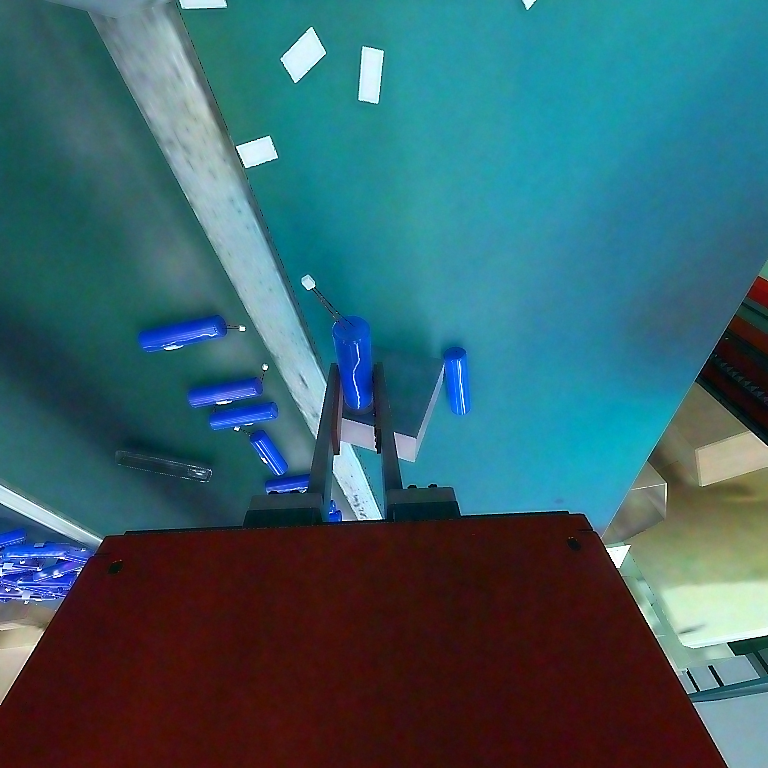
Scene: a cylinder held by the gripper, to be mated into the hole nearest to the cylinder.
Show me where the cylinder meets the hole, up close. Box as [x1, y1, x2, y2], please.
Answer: [290, 300, 440, 450]
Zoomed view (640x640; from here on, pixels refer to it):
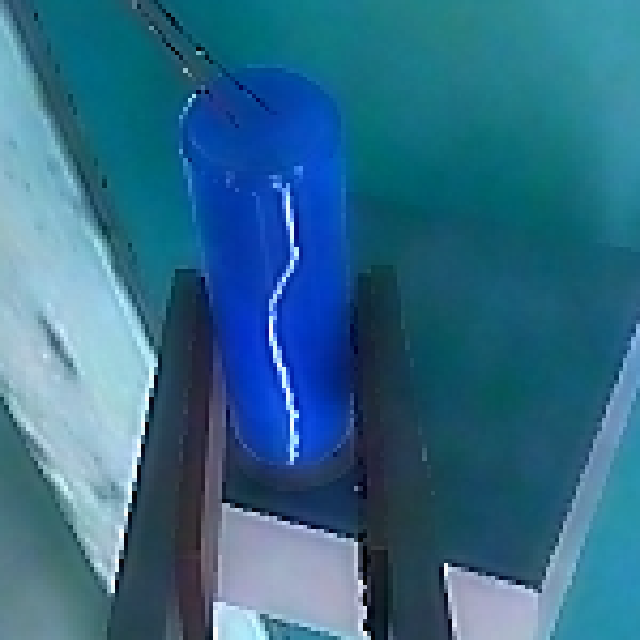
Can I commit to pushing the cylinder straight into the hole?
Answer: Not yet. Tilt the cylinder's tail end 16° farther from the camera, pivoting on its leading end. Then push it straight in.
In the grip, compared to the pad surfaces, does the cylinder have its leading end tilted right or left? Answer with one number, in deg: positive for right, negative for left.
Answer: 1
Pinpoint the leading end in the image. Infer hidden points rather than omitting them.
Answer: [293, 417]
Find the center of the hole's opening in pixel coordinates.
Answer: [298, 441]
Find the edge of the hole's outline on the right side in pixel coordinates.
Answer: [363, 435]
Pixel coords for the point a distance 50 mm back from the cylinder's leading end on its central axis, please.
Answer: [268, 213]
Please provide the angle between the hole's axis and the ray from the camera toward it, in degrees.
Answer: 44°
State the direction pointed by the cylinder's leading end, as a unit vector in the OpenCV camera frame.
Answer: [0.00, 0.53, 0.85]
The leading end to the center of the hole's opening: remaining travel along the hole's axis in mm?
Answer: 5.1 mm
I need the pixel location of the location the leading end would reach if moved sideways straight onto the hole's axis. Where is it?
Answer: [296, 418]
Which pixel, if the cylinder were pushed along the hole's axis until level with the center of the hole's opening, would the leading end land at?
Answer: [295, 440]
